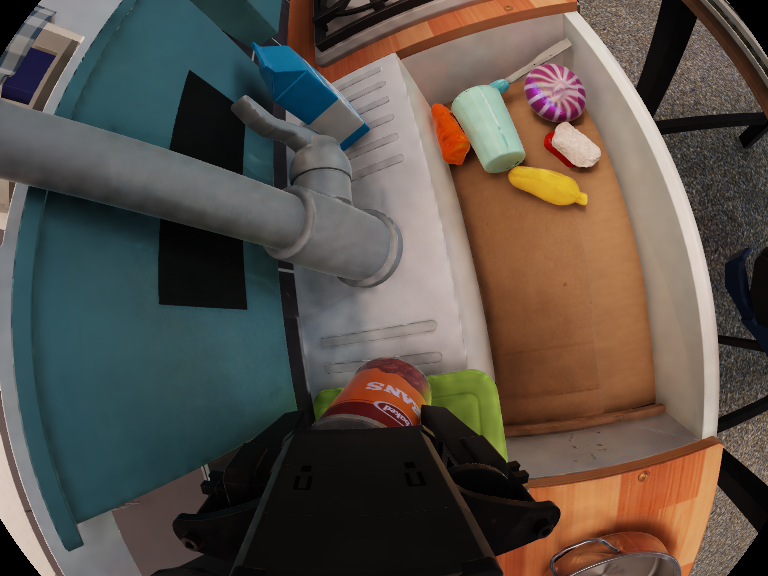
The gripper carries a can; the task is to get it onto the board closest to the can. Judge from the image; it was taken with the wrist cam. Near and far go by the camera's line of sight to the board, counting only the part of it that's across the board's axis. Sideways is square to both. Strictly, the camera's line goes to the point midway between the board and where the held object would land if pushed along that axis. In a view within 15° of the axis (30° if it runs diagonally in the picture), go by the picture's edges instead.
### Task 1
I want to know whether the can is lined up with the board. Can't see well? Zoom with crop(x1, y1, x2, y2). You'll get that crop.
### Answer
crop(200, 106, 670, 576)
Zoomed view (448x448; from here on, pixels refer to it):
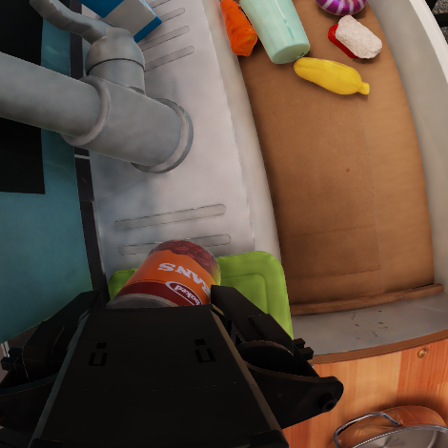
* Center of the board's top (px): (183, 322)
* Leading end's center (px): (182, 275)
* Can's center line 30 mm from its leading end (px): (168, 303)
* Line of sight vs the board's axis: 34°
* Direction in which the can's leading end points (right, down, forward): [0.23, -0.13, 0.96]
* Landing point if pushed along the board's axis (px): (189, 270)
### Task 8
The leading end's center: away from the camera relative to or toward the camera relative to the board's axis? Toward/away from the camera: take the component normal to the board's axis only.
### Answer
Toward
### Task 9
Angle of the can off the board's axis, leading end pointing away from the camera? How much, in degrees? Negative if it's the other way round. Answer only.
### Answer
1
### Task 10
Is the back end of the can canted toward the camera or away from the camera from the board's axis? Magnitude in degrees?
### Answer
Toward, 1°
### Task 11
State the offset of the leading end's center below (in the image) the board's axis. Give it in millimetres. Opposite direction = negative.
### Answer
-24
